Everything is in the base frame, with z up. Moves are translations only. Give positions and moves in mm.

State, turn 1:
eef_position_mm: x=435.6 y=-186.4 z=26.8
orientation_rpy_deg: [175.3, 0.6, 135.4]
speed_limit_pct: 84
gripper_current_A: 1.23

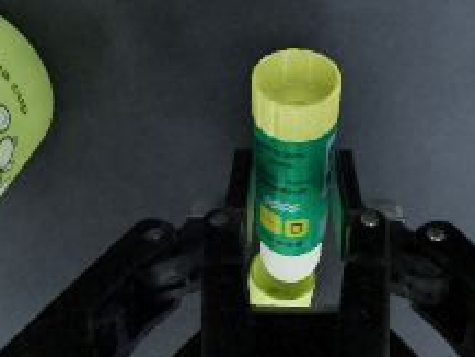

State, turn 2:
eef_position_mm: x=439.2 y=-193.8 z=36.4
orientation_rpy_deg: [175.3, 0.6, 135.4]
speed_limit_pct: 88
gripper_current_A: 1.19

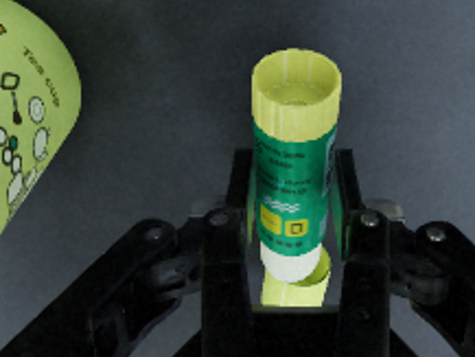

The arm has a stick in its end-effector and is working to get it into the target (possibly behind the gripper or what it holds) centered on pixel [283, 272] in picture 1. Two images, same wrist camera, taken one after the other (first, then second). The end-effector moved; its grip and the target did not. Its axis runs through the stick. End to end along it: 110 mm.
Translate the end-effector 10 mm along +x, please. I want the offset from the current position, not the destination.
x=10.0 y=0.0 z=0.0
